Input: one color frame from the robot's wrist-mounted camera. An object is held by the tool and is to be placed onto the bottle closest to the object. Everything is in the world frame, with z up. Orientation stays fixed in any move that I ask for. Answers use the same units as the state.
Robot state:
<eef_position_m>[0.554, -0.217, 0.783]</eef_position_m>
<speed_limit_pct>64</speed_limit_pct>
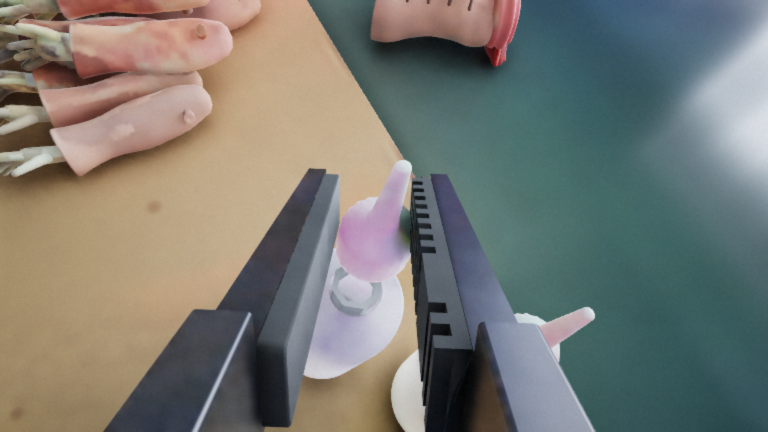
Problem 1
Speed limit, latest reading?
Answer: 64%
